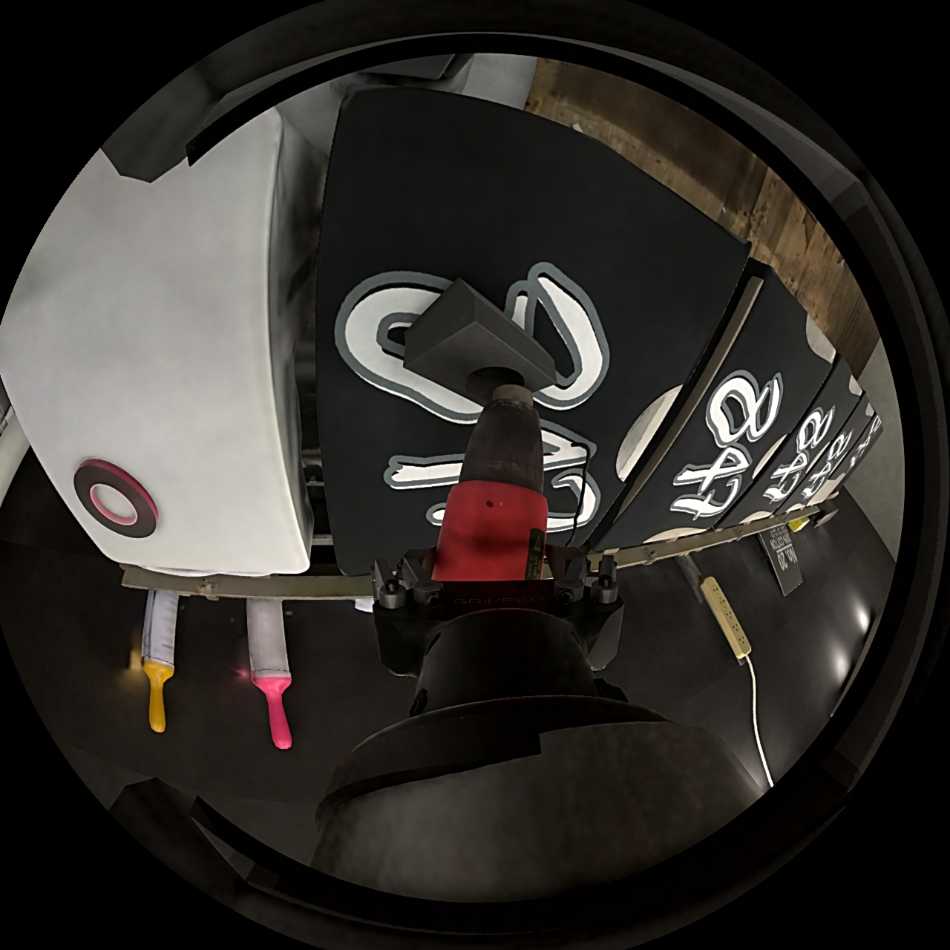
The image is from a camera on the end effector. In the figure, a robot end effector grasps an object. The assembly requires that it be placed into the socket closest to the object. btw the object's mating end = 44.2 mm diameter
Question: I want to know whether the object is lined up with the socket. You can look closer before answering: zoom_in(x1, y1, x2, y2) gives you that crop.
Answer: zoom_in(370, 330, 650, 610)
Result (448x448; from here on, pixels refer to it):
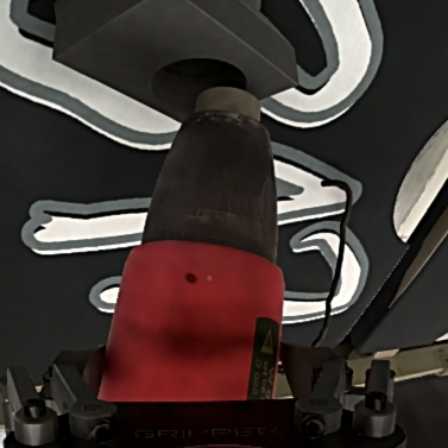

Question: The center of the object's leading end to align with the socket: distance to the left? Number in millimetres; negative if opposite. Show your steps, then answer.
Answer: Leading end at (229, 103), socket at (198, 85)
Gap along the axis ≈ 4.5 mm
Pushed straight in, it lands at (228, 95)
Its miss has a component of 29.4 px to the right
Scale that way ≈ 2.04 px/mm
Offset = 29.4 / 2.04 = 14.4 mm
Final answer: 14.4

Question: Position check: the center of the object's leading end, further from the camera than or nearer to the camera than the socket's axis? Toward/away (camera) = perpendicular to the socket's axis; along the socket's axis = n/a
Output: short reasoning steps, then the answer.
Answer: Leading end at (229, 103), socket at (198, 85)
Gap along the axis ≈ 4.5 mm
Pushed straight in, it lands at (228, 95)
Its miss has a component of 11.4 px further from the camera
Scale that way ≈ 1.04 px/mm
Offset = 11.4 / 1.04 = 11.0 mm
Final answer: Further
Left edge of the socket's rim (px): (150, 87)
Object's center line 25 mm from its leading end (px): (223, 148)
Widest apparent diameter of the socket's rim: 97 px
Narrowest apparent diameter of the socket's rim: 50 px
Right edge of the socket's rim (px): (246, 83)
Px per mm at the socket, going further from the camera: 1.1
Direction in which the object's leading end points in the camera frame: [0.16, -0.95, 0.27]
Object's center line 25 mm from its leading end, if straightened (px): (231, 148)
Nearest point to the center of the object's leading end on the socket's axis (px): (198, 93)
